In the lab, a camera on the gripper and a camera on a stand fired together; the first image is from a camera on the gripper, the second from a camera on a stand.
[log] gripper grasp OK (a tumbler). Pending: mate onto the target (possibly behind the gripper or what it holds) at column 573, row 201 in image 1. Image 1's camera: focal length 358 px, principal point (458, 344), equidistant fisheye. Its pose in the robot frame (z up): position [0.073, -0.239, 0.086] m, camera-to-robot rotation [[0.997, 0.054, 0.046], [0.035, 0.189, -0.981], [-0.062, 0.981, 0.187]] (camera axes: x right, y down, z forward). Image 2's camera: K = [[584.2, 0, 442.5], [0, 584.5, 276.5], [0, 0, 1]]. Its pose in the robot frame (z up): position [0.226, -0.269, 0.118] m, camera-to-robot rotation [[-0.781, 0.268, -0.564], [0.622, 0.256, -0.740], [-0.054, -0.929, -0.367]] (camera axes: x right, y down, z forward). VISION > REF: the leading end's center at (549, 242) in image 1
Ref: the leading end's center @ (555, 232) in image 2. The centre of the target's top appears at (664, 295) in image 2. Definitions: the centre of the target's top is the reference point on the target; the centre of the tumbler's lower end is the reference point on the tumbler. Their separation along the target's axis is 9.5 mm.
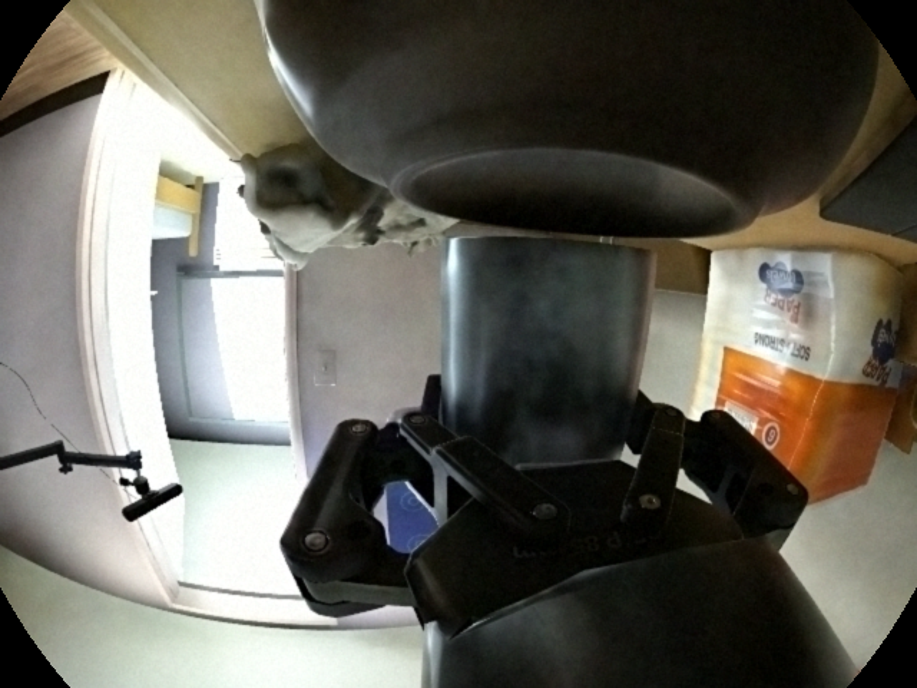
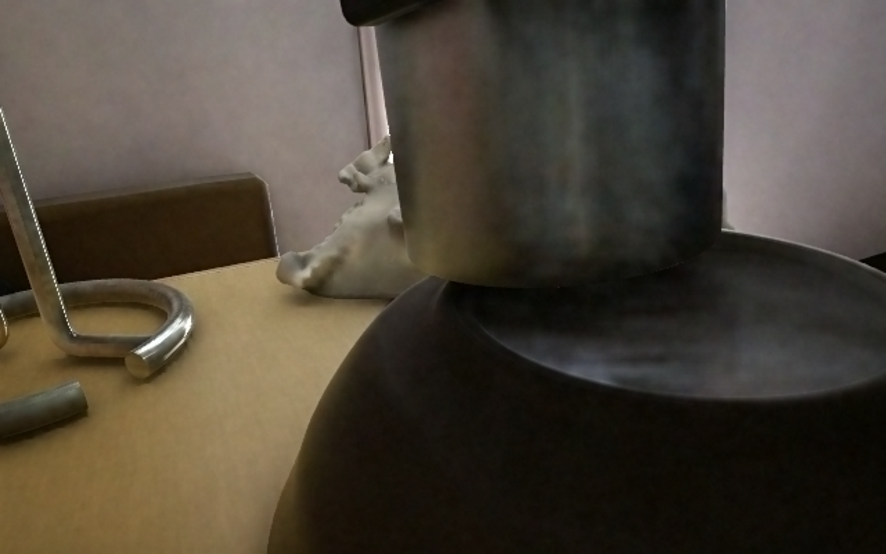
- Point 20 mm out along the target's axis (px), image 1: (569, 268)
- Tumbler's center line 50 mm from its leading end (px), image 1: (540, 370)
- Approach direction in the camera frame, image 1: [0.06, -0.98, -0.19]
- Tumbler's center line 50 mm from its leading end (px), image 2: (541, 33)
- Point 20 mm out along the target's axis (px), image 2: (671, 214)
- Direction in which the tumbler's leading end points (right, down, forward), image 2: [0.13, 0.93, 0.33]
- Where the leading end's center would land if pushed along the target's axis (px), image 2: (555, 266)
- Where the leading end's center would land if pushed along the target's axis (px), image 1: (550, 218)

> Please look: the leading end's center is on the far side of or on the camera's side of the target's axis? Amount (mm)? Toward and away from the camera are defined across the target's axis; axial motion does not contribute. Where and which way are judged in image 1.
Far side, 30.9 mm

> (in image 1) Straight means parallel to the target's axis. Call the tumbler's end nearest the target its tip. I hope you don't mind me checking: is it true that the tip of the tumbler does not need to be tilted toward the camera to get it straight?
Yes

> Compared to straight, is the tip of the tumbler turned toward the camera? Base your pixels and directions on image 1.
Yes

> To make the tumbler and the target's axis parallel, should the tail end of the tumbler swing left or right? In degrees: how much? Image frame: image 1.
Left, 1°

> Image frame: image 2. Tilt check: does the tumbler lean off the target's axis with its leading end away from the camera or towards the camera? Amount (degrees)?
Towards, 1°

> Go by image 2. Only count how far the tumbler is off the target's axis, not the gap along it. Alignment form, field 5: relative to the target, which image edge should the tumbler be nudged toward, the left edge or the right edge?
Right edge

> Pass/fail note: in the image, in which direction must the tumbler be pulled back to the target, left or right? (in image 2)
Right
